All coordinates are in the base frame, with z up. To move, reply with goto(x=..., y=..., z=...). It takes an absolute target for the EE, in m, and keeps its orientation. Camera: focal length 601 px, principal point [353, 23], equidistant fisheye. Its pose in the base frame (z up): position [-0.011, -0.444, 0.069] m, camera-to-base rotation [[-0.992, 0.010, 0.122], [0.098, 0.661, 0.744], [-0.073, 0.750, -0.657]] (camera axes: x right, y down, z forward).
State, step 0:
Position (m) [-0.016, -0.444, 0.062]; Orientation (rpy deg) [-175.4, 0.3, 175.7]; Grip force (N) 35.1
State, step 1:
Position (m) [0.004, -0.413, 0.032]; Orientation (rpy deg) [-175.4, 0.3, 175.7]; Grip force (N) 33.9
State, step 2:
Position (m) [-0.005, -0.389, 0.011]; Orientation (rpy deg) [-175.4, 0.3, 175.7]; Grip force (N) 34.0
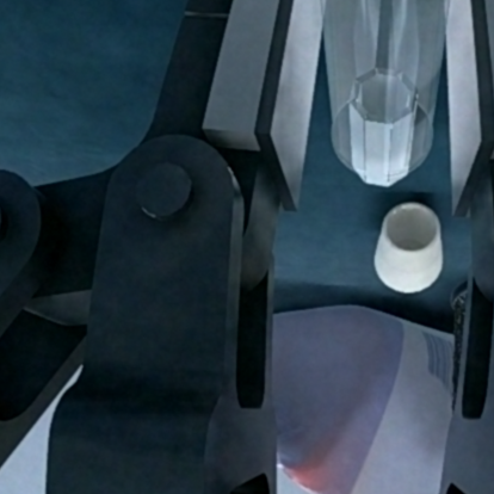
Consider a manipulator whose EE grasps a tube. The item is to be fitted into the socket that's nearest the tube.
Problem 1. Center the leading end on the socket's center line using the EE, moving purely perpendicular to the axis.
goto(x=-0.012, y=-0.389, z=0.013)
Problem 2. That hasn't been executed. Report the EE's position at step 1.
[0.004, -0.413, 0.032]
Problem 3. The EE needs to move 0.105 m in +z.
goto(x=-0.005, y=-0.389, z=0.116)
